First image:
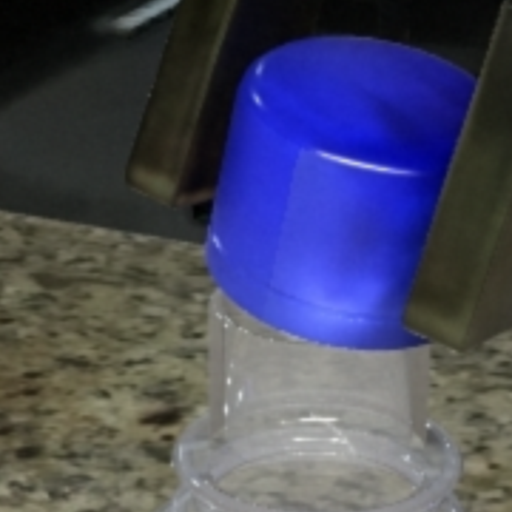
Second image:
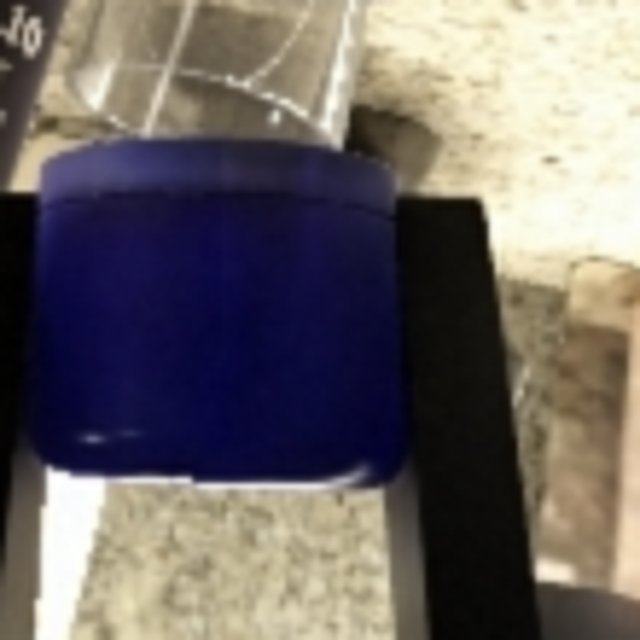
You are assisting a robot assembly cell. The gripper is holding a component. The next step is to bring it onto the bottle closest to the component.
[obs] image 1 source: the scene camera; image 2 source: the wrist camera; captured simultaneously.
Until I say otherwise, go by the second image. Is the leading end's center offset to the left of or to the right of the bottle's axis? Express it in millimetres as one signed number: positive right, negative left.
3
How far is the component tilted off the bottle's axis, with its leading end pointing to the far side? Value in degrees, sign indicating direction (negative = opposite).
-3
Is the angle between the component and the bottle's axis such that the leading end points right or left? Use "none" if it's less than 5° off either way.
left
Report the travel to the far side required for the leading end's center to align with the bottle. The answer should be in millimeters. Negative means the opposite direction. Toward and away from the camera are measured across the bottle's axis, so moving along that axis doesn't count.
0
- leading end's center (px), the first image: (340, 272)
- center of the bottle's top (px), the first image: (319, 304)
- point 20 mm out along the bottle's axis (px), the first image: (322, 137)
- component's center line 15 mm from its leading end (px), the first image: (365, 157)
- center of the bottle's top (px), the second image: (199, 116)
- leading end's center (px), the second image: (217, 175)
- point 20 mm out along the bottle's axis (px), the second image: (141, 352)
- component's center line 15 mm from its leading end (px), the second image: (216, 365)
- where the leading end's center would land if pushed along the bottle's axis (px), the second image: (229, 124)
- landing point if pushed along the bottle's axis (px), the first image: (339, 309)
